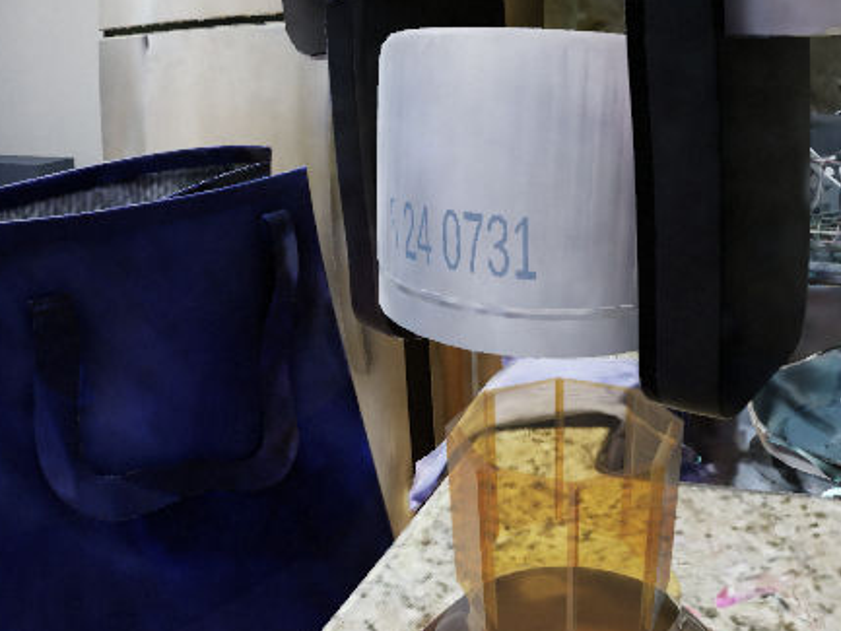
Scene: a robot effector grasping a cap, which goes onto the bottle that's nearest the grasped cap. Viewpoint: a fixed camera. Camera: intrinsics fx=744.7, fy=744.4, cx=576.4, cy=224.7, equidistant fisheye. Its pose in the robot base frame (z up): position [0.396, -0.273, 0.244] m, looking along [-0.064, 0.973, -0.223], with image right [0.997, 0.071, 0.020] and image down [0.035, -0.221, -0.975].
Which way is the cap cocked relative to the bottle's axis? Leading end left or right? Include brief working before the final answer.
Leading end at (539, 299)
20 mm back along its center line: (549, 88)
If it were straight, that would be at (541, 88)
The difference has a component of 7.5 px right
At about 11.01 px/mm, that's 7.5 / 11.01 = 0.7 mm
Its top leans asin(0.7 / 20) = 2° that way, so its leading end points left
Answer: Left
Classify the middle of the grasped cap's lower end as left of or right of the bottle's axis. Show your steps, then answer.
Leading end at (539, 299), bottle at (565, 424)
Gap along the axis ≈ 15.5 mm
Pushed straight on, it lands at (539, 441)
Its miss has a component of 26.6 px left
Scale that way ≈ 9.5 px/mm
Offset = 26.6 / 9.5 = 2.8 mm
Answer: Left
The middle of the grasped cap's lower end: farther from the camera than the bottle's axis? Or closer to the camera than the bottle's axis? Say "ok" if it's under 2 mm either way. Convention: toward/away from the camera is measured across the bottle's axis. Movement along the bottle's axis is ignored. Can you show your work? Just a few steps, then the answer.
Leading end at (539, 299), bottle at (565, 424)
Gap along the axis ≈ 15.5 mm
Pushed straight on, it lands at (539, 441)
Its miss has a component of 16.4 px closer to the camera
Scale that way ≈ 4.53 px/mm
Offset = 16.4 / 4.53 = 3.6 mm
Answer: Closer
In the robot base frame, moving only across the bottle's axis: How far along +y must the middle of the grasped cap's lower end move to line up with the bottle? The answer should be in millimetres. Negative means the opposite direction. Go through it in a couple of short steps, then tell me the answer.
Move right ≈ 2.8 mm, along [1.00, 0.10, 0.00]
Move farther from the camera ≈ 3.6 mm, along [-0.10, 1.00, 0.00]
y: 2.8 × 0.1 + 3.6 × 1.0 = 3.9 mm
Answer: 3.9
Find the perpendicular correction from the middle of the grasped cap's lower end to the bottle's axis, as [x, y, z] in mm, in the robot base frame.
[2.4, 3.9, 0.0]
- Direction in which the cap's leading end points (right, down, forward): [-0.05, 0.98, 0.20]
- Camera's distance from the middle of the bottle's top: 8.1 cm
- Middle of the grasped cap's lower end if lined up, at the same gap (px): (568, 288)
